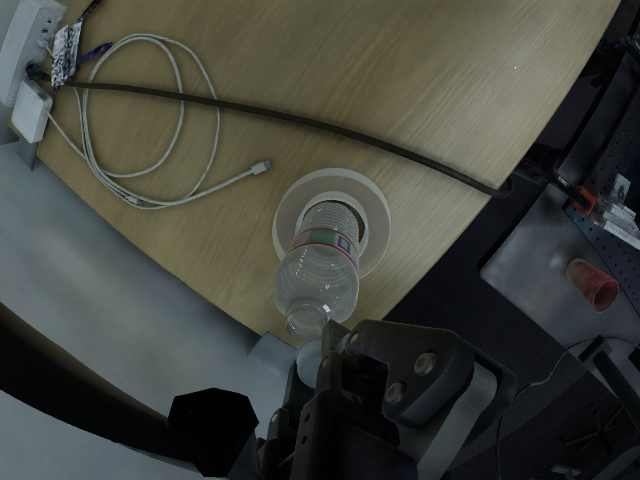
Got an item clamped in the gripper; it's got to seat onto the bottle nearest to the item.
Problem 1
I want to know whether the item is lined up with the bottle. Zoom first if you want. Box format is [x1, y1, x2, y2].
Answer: [240, 270, 390, 420]
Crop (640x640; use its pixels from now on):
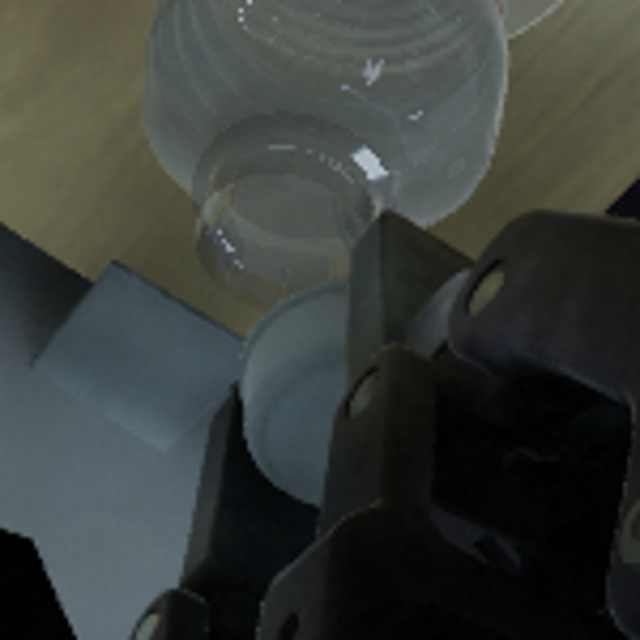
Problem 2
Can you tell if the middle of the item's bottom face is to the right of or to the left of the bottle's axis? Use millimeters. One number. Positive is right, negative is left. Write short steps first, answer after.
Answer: Leading end at (355, 374), bottle at (281, 248)
Gap along the axis ≈ 26.8 mm
Pushed straight on, it lands at (375, 247)
Its miss has a component of 91.4 px right
Scale that way ≈ 7.13 px/mm
Offset = 91.4 / 7.13 = 12.8 mm
Final answer: 12.8
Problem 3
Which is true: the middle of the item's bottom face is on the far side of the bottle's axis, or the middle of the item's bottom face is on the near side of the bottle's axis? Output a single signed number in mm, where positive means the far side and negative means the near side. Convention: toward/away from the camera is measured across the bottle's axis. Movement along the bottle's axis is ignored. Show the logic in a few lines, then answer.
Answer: Leading end at (355, 374), bottle at (281, 248)
Gap along the axis ≈ 26.8 mm
Pushed straight on, it lands at (375, 247)
Its miss has a component of 19.2 px to the near side
Scale that way ≈ 5.57 px/mm
Offset = 19.2 / 5.57 = 3.4 mm
Final answer: -3.4
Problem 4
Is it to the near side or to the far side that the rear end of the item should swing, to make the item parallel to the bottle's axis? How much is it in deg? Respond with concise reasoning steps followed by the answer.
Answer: Leading end at (355, 374)
10 mm back along its center line: (358, 423)
If it were straight, that would be at (347, 430)
The difference has a component of 8.0 px to the near side
At about 5.89 px/mm, that's 8.0 / 5.89 = 1.4 mm
Its rear end leans asin(1.4 / 10) = 8° that way, so its leading end points to the far side
Final answer: far side, 8°
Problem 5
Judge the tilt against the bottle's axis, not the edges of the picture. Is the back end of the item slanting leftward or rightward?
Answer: It slants rightward.
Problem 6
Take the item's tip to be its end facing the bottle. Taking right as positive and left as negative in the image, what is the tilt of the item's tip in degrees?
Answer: -7°
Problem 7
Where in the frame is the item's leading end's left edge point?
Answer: (239, 359)
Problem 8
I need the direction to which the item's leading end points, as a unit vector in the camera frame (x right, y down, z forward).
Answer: [-0.03, -0.25, 0.97]
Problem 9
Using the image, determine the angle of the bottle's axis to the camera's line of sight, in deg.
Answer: 38°
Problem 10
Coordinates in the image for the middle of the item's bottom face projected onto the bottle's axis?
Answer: (250, 374)
